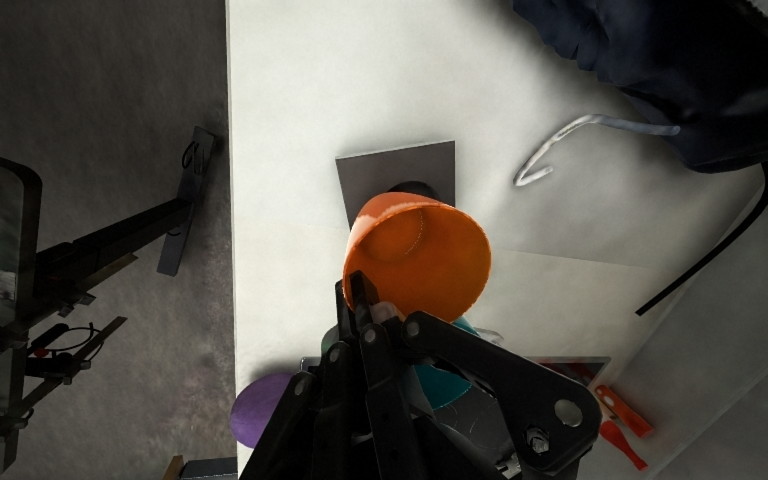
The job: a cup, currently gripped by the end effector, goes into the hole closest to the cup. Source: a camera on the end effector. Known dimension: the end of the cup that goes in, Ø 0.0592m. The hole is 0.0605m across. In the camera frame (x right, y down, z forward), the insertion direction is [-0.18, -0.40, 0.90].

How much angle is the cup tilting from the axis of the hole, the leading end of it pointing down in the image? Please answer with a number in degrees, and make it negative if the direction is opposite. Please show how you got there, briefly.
Leading end at (389, 224)
50 mm back along its center line: (405, 252)
If it were straight, that would be at (405, 251)
The difference has a component of 0.9 px down in the image
At about 1.47 px/mm, that's 0.9 / 1.47 = 0.6 mm
Its tail end leans asin(0.6 / 50) = 1° that way, so its leading end points up in the image
Answer: -1

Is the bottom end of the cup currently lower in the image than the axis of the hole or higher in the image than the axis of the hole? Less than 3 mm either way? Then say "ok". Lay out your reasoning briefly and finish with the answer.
Leading end at (389, 224), hole at (410, 216)
Gap along the axis ≈ 13.6 mm
Pushed straight in, it lands at (386, 218)
Its miss has a component of 0.6 px down in the image
Scale that way ≈ 1.12 px/mm
Offset = 0.6 / 1.12 = 0.5 mm
Answer: ok

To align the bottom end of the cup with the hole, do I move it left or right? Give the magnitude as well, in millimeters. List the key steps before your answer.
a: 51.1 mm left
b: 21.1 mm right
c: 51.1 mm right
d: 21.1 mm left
Leading end at (389, 224), hole at (410, 216)
Gap along the axis ≈ 13.6 mm
Pushed straight in, it lands at (386, 218)
Its miss has a component of 24.0 px left
Scale that way ≈ 1.14 px/mm
Offset = 24.0 / 1.14 = 21.1 mm
Answer: b

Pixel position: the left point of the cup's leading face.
(356, 226)

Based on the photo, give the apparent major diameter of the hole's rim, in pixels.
71 px

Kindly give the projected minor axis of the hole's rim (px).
64 px

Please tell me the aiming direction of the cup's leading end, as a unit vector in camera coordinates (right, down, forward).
[-0.18, -0.41, 0.89]

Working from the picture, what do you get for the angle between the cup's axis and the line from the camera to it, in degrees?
24 degrees
